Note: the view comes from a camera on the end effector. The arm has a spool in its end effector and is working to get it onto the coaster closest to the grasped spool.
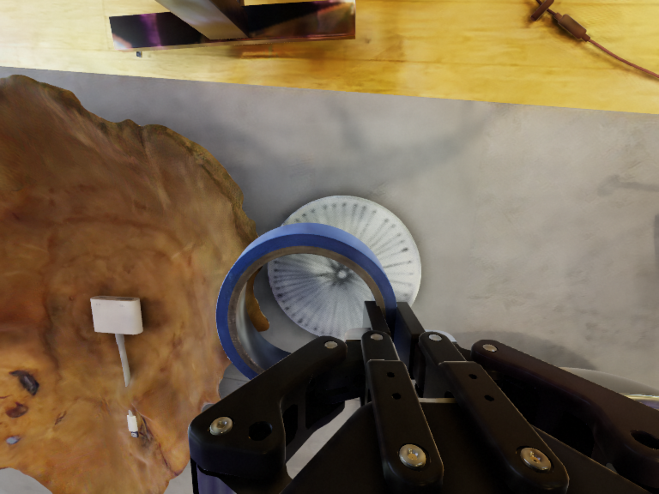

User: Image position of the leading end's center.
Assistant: [308, 301]
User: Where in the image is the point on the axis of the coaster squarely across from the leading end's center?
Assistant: [336, 295]
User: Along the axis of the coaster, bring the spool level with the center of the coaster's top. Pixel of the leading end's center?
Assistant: [317, 279]
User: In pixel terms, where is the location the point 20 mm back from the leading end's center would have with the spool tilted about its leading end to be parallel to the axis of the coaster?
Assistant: [301, 318]
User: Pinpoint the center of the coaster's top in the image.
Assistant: [341, 274]
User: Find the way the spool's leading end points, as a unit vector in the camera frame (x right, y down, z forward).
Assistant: [0.00, -0.30, 0.95]
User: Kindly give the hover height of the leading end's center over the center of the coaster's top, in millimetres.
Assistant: 33.4 mm
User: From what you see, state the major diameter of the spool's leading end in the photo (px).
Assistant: 161 px
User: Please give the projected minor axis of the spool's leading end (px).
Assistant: 146 px
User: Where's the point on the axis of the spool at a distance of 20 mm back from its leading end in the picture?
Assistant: [306, 319]
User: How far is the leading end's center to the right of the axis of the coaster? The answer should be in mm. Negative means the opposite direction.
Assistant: -14.3
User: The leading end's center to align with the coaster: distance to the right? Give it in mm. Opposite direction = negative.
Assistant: 14.3
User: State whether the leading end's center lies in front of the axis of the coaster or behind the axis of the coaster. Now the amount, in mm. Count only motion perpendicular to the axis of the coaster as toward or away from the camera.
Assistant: behind, 9.5 mm
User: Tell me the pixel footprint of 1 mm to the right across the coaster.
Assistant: 1.5
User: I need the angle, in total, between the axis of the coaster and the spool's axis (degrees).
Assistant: 7 degrees
